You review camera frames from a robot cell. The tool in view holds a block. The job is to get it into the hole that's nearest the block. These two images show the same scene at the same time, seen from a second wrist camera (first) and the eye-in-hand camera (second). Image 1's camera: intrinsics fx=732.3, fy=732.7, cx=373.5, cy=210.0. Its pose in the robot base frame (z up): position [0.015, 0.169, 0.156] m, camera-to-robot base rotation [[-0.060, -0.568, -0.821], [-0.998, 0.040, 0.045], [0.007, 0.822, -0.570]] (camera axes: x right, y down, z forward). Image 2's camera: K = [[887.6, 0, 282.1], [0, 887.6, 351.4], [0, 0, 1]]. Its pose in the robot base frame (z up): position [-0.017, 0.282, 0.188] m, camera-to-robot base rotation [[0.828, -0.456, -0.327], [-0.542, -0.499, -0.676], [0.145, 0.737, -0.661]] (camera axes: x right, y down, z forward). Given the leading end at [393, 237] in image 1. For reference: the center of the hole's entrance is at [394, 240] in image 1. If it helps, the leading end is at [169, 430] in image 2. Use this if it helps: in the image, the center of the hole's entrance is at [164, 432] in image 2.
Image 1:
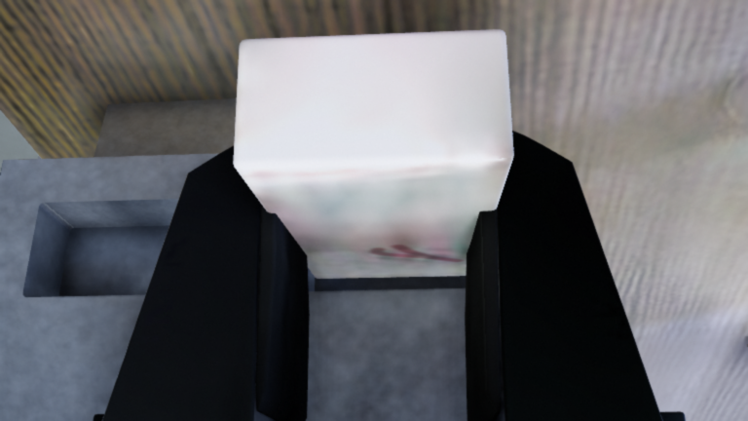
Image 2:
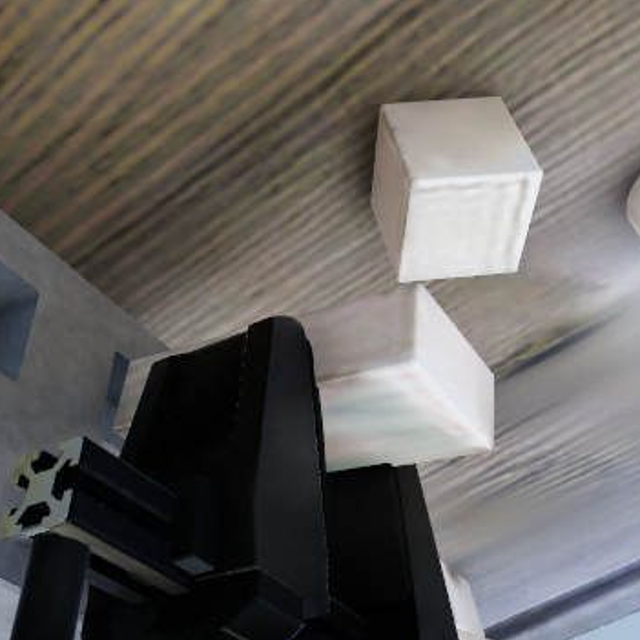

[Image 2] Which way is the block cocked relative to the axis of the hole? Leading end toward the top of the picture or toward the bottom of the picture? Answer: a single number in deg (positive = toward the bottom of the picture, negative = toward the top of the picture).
-4.6
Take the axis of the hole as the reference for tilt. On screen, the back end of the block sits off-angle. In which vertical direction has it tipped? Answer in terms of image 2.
Down
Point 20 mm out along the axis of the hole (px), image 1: [390, 195]
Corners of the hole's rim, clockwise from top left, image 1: [307, 195], [481, 190], [487, 287], [304, 291]
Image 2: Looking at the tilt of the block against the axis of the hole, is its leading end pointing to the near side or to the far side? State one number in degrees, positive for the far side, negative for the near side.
4.2
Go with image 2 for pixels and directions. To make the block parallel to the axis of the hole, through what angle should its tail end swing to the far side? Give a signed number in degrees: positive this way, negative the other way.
4.2
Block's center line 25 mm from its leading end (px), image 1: [387, 195]
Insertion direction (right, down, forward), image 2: [-0.84, 0.29, 0.46]
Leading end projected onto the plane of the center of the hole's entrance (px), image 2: [164, 432]
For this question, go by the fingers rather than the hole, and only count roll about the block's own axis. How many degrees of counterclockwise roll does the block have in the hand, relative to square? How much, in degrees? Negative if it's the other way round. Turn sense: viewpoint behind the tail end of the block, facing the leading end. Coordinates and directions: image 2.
0.7
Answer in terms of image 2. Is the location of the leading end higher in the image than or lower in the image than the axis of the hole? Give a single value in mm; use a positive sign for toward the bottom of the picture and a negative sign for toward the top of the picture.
-0.1
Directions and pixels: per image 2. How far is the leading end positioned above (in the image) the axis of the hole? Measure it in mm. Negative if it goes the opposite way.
0.1
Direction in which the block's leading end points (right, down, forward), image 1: [0.06, 0.28, 0.96]
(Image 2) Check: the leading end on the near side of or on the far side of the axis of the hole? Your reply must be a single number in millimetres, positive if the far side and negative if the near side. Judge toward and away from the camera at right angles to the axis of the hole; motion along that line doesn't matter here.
-0.1
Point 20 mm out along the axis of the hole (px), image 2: [250, 405]
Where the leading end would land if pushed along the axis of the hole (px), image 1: [394, 239]
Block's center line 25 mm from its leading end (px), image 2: [277, 407]
